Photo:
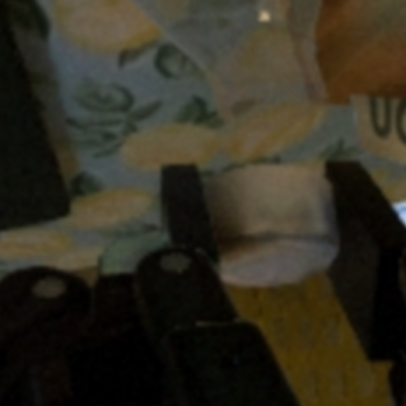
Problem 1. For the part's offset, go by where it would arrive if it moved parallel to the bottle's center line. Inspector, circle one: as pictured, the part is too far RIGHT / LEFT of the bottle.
Left
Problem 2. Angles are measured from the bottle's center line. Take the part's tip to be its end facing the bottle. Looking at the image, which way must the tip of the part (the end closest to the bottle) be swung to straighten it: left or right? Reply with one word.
left
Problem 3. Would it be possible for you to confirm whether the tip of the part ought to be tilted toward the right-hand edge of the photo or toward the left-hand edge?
It ought to be tilted toward the left-hand edge.
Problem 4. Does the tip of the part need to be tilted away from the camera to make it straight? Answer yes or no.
no
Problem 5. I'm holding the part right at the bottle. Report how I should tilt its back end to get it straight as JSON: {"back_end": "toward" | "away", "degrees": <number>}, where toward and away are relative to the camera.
{"back_end": "away", "degrees": 5}
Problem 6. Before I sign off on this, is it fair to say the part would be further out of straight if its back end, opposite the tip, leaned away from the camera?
No
